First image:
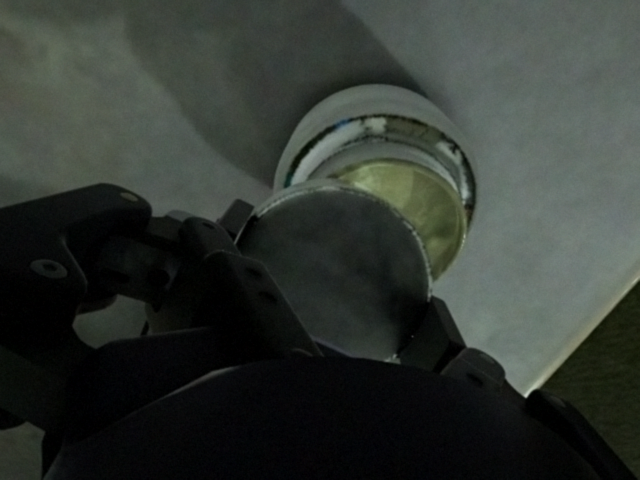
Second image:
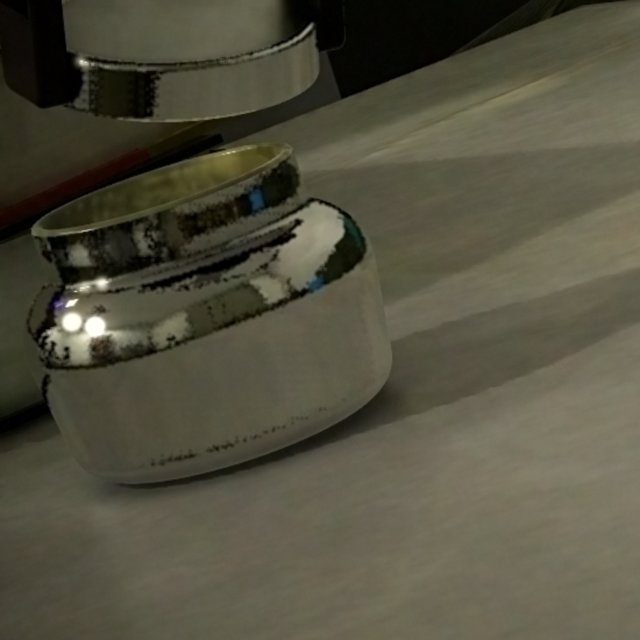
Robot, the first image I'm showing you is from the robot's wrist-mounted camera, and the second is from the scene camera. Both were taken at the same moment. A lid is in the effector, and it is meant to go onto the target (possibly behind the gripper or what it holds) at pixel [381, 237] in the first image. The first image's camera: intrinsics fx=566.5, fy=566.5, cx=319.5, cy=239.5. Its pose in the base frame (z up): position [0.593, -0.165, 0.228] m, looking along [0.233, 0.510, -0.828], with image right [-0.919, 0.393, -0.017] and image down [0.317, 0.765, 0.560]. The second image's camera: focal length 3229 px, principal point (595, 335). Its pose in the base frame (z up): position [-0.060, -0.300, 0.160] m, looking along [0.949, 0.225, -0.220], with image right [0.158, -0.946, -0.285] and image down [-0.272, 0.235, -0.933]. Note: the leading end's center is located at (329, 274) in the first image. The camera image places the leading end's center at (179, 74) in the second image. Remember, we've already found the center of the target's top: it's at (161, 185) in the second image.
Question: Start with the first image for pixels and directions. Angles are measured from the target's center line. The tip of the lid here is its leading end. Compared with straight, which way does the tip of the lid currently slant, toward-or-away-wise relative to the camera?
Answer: Away from the camera

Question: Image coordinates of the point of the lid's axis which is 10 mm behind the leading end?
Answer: (329, 284)

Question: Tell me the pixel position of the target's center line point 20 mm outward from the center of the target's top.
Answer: (385, 271)

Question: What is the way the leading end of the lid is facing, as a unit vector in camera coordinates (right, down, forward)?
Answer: [0.01, -0.26, 0.97]

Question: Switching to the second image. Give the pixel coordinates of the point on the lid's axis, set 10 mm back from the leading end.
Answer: (177, 32)

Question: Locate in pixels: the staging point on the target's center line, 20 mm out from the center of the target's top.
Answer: (132, 101)

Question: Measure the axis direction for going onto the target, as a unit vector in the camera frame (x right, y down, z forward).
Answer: [0.28, 0.93, 0.22]

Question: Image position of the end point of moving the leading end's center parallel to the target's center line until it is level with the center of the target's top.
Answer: (208, 161)

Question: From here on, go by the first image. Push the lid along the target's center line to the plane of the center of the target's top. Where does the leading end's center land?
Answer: (329, 238)
